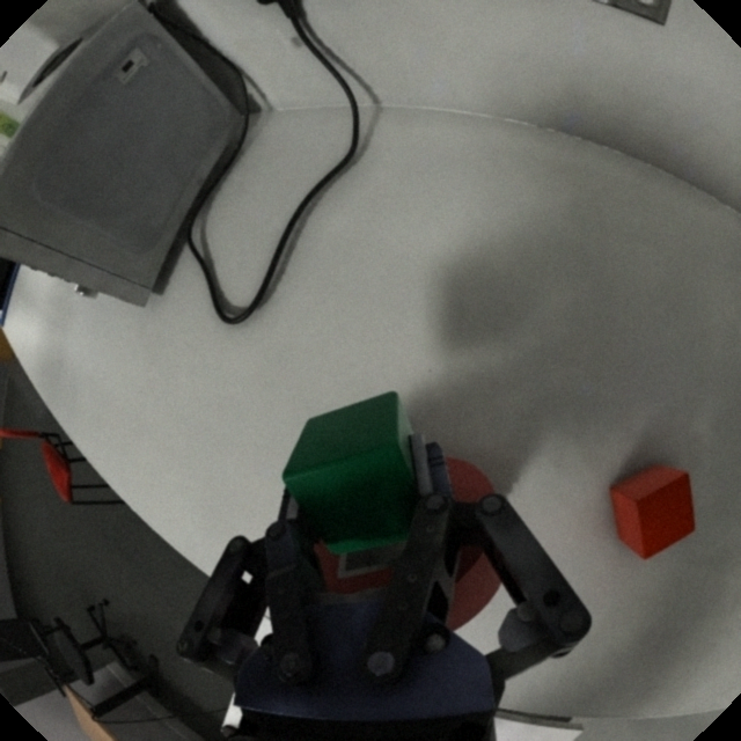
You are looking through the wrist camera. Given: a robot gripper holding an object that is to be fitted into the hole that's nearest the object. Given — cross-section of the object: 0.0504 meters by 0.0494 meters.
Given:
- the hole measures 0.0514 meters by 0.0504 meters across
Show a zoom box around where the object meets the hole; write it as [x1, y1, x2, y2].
[250, 370, 510, 630]
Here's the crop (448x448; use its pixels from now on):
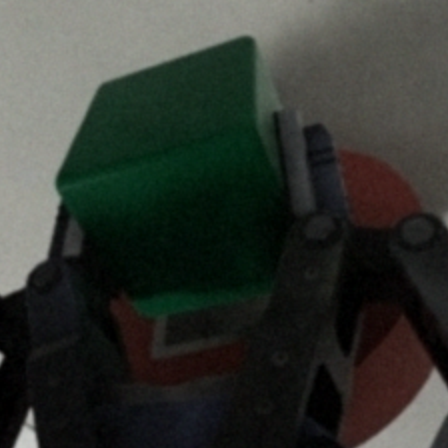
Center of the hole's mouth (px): (244, 264)
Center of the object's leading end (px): (230, 241)
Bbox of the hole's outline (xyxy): [163, 187, 330, 347]
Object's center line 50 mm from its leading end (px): (161, 102)
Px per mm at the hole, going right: 3.2
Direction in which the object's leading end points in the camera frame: [0.37, 0.88, 0.29]
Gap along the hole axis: 13.8 mm
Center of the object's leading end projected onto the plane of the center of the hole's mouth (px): (250, 270)
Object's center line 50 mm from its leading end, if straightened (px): (147, 107)
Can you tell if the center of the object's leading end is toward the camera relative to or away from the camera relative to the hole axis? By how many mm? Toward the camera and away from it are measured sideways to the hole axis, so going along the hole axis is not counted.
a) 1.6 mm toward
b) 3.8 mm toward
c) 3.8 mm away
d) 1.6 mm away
b
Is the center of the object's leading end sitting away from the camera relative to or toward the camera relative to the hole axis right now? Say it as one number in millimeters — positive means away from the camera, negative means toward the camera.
-3.8
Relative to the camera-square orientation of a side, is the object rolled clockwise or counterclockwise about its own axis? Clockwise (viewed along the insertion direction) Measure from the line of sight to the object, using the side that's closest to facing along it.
Clockwise
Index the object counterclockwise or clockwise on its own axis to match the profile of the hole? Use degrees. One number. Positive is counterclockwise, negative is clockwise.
-0.1
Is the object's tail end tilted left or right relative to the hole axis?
Right
